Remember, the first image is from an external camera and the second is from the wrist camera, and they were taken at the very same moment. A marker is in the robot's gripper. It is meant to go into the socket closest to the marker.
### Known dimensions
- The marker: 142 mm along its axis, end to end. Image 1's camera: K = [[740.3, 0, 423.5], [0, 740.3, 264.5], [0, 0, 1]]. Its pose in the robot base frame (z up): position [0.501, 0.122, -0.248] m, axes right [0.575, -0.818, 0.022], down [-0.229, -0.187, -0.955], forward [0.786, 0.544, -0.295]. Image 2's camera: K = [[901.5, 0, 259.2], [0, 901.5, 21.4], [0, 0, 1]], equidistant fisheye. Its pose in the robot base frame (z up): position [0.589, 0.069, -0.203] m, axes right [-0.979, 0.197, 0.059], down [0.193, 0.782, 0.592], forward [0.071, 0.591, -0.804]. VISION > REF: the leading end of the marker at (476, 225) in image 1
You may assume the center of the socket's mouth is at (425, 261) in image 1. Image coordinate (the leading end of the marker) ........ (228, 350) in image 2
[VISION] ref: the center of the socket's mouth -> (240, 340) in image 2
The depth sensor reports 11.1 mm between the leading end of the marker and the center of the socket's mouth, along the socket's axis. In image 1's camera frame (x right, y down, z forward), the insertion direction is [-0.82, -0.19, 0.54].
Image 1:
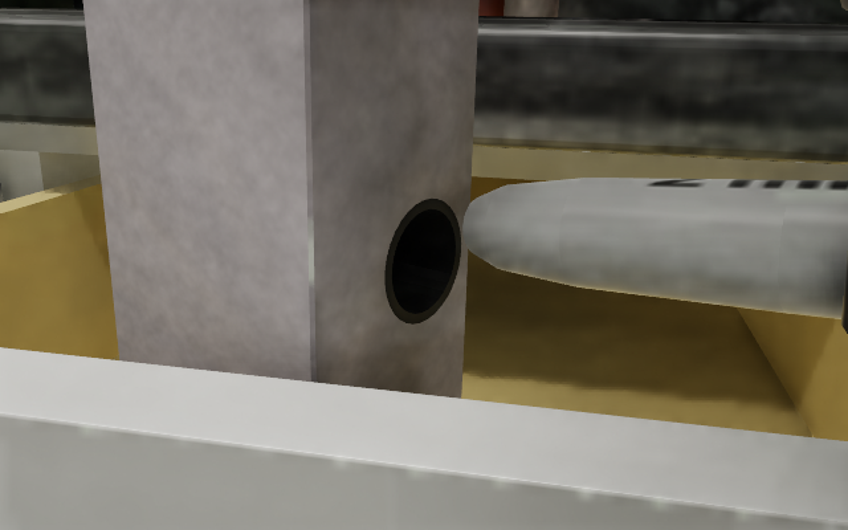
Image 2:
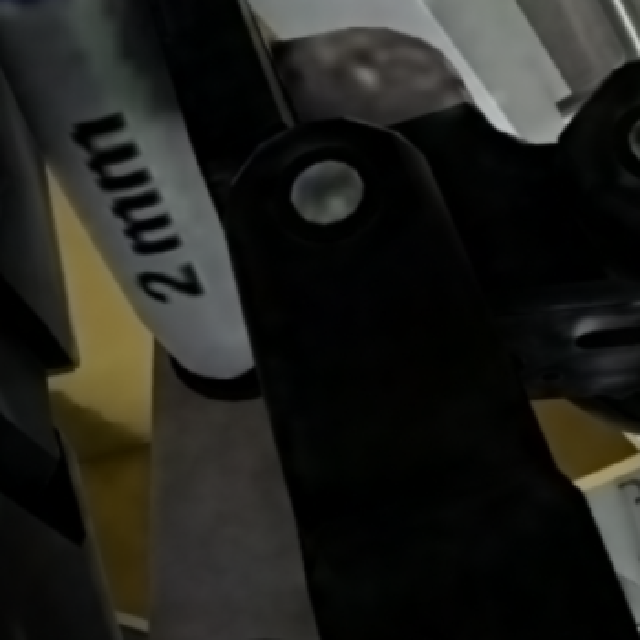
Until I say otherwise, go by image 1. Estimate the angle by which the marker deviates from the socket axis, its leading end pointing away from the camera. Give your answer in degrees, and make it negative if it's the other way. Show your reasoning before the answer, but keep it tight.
If it were straight, the marker would be seen about 60° from end-on
It's seen about 59° from end-on
Its tail end leans 60 - 59 = 1° toward the camera, so its leading end points away from the camera
So: +1
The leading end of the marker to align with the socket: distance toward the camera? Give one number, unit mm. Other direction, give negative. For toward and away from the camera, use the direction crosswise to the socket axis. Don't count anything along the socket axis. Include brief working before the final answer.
Image 1: leading end at (476, 225), socket at (425, 261)
Image 2: leading end at (228, 350), socket at (240, 340)
Let g be the gap along the axis, d the offset away from image 1's camera, and s the offset downward in image 1
s ≈ -8.5 mm
In image 1 it looks 7.6 mm out along the axis: 0.84 g + 0.54 d + 0.02 s = 7.6
In image 2 it looks -2.3 mm across the axis (right is positive): -0.83 d + 0.56 s = -2.3
Solving: g = 11.2 mm, d = -3.0 mm
So: -3.0
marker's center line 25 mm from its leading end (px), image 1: (609, 234)
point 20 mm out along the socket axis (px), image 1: (517, 282)
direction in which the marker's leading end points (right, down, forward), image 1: [-0.82, -0.09, 0.57]
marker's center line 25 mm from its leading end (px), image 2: (187, 270)
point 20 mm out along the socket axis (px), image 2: (213, 272)
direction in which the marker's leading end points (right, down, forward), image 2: [0.19, 0.72, 0.67]
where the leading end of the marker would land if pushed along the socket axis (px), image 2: (243, 384)
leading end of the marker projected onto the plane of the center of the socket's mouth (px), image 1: (426, 216)
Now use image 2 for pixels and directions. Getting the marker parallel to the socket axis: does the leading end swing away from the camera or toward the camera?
toward
